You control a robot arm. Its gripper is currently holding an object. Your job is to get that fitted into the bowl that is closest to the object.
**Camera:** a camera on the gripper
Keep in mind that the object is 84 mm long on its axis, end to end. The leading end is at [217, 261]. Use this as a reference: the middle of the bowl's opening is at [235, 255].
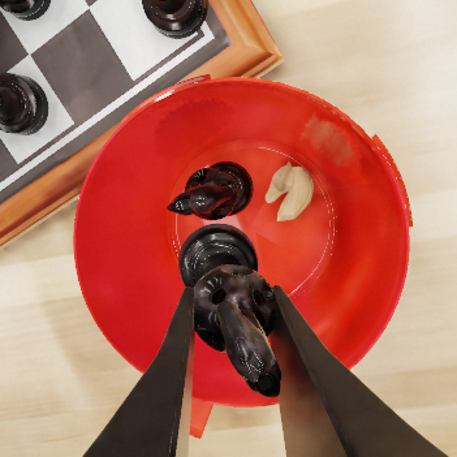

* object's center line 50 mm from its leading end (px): [233, 313]
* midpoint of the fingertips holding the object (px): [228, 292]
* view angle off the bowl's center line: 14°
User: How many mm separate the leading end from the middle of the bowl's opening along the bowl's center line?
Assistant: Hard to tell when looking along the axis: about 0 to 11 mm. A side view would help.
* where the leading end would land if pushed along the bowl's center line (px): [220, 258]
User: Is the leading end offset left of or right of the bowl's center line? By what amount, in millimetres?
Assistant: left, 6.4 mm
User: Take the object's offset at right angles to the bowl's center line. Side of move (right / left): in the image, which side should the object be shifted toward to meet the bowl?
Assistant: Right
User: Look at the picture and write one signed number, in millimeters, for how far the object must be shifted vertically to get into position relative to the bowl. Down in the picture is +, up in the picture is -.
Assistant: -1.1 mm
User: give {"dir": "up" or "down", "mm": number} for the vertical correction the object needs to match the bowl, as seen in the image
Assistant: {"dir": "up", "mm": 1.1}
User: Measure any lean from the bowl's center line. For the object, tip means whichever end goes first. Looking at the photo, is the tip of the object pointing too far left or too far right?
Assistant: It's pointing too far left.
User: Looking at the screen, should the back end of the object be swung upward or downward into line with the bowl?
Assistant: upward
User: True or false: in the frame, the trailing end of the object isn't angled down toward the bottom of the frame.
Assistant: False
